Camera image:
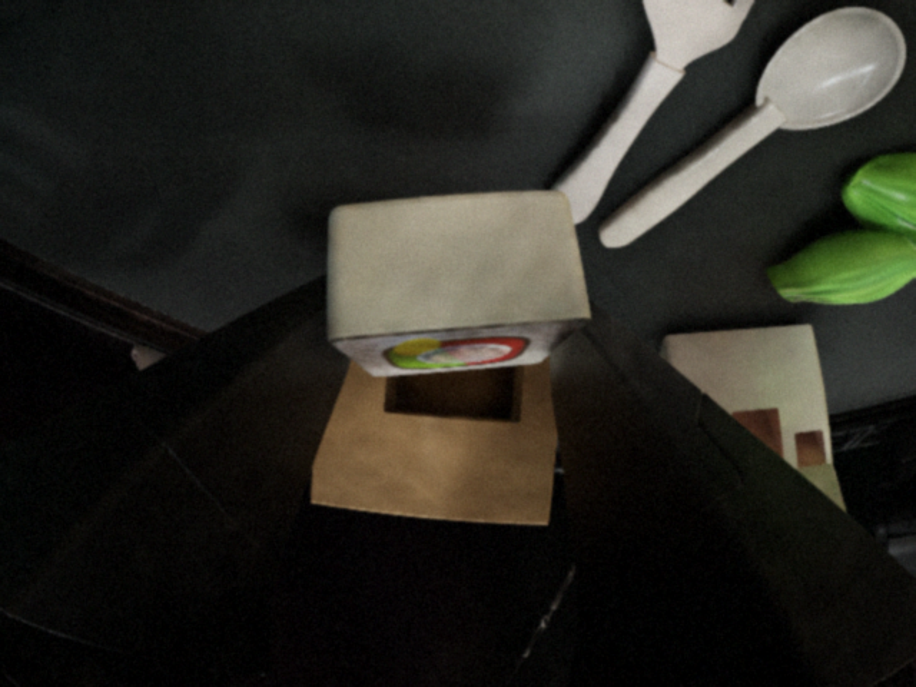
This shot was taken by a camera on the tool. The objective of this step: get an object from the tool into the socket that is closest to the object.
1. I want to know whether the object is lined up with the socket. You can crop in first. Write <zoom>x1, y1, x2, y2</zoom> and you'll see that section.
<zoom>330, 200, 570, 440</zoom>
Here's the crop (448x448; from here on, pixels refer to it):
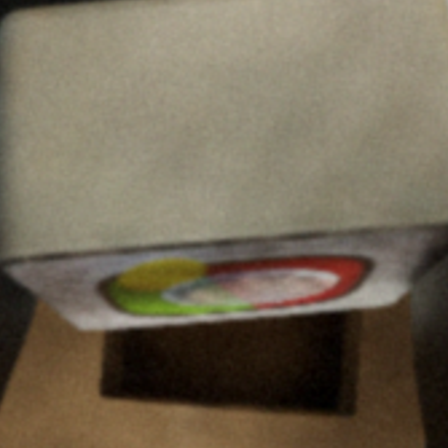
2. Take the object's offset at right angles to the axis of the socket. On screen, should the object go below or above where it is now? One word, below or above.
below
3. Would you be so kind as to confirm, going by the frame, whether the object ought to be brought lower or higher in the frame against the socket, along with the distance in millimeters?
Lower, 10.7 mm
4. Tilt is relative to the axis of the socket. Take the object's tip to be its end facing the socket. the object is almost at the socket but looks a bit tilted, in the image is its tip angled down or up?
its tip is angled down.
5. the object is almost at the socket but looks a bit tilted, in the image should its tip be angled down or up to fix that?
its tip should be angled up.
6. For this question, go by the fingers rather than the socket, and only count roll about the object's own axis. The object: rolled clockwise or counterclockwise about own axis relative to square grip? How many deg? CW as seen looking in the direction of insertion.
counterclockwise, 10 degrees
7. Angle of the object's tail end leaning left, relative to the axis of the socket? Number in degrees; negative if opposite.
0
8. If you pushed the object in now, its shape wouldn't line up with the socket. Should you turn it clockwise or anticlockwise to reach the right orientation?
Turn it clockwise.
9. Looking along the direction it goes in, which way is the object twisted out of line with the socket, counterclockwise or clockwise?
It's twisted 9° counterclockwise out of line.
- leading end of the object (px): (229, 229)
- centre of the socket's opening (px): (232, 332)
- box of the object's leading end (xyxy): [74, 133, 391, 332]
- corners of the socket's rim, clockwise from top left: (112, 245), (365, 265), (355, 418), (98, 397)
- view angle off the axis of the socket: 3 degrees
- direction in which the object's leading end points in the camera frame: [-0.01, 0.21, 0.98]
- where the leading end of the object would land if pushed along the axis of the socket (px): (231, 261)
